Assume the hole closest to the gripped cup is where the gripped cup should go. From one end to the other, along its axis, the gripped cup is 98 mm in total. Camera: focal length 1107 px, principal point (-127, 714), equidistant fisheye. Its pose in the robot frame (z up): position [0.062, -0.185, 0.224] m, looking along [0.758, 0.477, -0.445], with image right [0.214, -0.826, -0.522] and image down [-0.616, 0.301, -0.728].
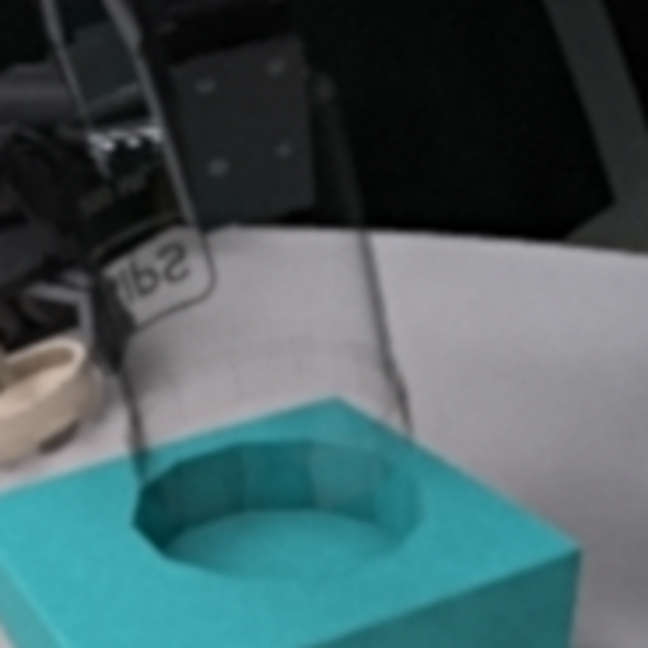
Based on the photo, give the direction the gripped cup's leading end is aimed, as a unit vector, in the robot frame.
[0.04, 0.19, -0.98]
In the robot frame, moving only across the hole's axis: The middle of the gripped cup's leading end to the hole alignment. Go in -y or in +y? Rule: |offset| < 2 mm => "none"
none
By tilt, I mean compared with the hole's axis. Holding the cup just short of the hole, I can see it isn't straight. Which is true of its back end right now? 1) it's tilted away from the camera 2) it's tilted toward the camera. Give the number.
2
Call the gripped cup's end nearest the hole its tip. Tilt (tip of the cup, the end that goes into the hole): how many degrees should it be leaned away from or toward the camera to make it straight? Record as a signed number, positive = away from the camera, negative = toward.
-2.6°
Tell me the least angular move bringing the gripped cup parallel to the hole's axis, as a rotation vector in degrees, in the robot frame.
[7, 2, 1]
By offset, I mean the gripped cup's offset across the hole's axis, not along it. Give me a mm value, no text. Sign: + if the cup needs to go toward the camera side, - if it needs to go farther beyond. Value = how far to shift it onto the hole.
17.7
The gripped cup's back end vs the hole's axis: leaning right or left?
left
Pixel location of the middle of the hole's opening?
(278, 501)
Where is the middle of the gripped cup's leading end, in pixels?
(275, 451)
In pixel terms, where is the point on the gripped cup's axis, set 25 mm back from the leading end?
(255, 366)
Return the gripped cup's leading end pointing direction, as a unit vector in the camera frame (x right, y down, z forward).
[0.37, 0.75, 0.55]
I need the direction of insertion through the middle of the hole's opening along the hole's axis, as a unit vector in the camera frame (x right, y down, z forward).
[0.24, 0.79, 0.57]
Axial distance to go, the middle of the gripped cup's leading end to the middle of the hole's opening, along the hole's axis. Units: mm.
5.9 mm
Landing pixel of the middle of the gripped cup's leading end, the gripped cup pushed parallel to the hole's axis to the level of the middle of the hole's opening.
(276, 470)
